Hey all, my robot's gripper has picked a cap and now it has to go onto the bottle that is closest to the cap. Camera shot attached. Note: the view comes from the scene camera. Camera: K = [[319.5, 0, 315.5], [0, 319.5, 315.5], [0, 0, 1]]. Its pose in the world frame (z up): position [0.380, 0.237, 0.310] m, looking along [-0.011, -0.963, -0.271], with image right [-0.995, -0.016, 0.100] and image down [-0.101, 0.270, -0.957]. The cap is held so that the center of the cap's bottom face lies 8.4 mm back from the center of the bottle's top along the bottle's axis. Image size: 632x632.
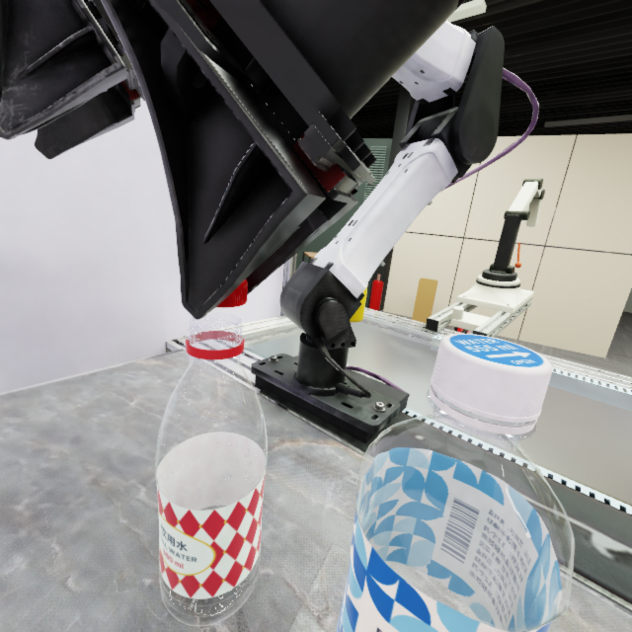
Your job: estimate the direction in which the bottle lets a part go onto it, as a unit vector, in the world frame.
[0.00, 0.00, -1.00]
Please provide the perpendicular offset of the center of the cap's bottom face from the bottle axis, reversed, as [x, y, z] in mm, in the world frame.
[-1.7, 8.5, 0.0]
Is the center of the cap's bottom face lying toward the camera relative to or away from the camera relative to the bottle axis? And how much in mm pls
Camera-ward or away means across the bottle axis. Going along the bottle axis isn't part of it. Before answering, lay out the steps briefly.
Leading end at [218, 298], bottle at [216, 319]
Gap along the axis ≈ 8.4 mm
Pushed straight on, it lands at [218, 314]
Its miss has a component of 5.0 px away from the camera
Scale that way ≈ 0.58 px/mm
Offset = 5.0 / 0.58 = 8.6 mm
Answer: 8.6 mm away
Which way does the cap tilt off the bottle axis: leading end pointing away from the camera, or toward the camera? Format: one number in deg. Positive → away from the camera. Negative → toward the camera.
3
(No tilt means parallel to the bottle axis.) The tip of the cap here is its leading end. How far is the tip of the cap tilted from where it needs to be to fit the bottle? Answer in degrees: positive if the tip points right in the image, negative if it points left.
-2°
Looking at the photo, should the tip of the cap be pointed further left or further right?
It should be pointed further right.
